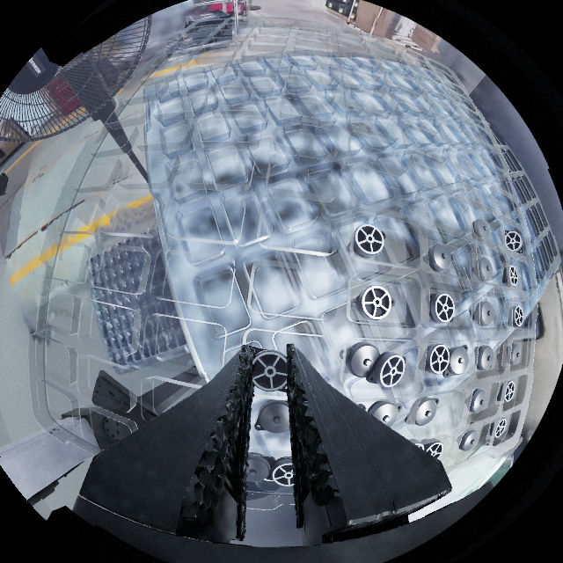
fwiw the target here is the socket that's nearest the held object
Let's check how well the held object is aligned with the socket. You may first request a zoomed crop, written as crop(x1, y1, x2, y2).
crop(180, 240, 400, 460)
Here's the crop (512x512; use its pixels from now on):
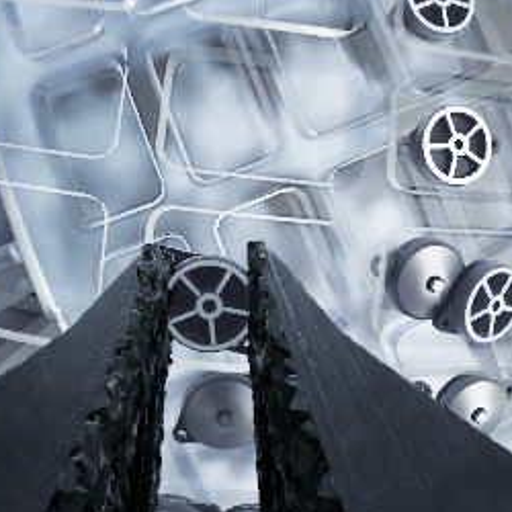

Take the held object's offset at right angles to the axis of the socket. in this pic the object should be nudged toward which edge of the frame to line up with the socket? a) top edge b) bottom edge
a

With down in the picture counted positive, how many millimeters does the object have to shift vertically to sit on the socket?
-4.1 mm

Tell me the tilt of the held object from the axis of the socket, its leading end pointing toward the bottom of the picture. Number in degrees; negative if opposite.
+2

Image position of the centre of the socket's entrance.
[245, 279]

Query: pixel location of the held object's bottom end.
[209, 300]

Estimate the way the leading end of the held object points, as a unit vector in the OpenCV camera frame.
[-0.05, 0.21, 0.98]

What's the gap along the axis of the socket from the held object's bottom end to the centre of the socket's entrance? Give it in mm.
Unclear from nearly end-on: probably 0 to 8 mm. A side view would help.

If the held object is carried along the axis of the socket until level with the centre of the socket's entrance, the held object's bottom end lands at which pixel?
[209, 299]

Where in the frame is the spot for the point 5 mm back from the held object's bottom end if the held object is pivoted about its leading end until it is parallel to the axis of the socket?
[209, 305]
